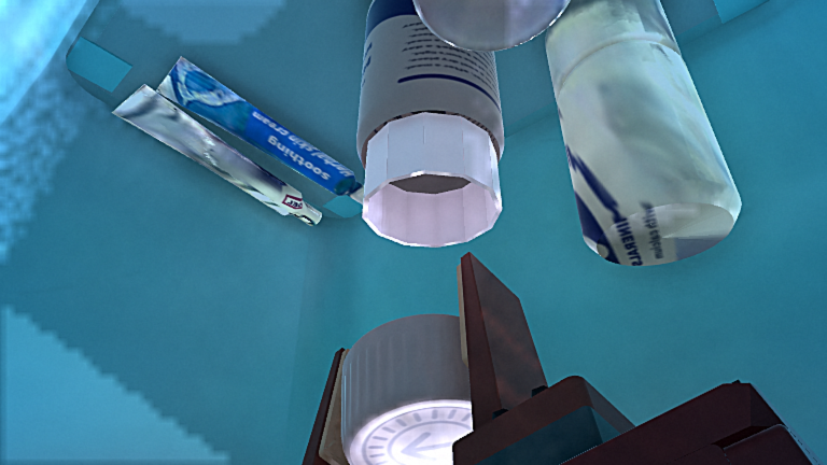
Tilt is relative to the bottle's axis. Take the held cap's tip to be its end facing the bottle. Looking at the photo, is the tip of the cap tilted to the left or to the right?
To the left.
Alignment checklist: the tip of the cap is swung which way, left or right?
left
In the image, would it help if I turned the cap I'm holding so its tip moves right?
Yes
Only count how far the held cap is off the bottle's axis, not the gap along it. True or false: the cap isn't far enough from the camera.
False
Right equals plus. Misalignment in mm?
-2.6 mm
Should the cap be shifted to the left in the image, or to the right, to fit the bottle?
It should be shifted to the right.
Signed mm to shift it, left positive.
-2.6 mm
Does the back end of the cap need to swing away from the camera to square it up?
Yes
